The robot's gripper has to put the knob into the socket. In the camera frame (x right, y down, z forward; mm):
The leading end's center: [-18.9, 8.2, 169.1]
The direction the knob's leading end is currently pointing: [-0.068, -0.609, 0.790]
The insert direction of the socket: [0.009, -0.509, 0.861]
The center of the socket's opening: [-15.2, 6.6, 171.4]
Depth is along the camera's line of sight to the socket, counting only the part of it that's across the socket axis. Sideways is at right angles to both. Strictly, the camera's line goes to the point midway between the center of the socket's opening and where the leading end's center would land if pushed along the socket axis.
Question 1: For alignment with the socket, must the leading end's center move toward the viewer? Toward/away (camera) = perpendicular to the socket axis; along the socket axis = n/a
Yes
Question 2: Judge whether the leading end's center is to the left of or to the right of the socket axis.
Left
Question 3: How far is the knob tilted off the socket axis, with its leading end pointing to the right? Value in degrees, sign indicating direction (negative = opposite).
-6
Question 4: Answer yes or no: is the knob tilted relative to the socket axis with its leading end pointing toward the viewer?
Yes
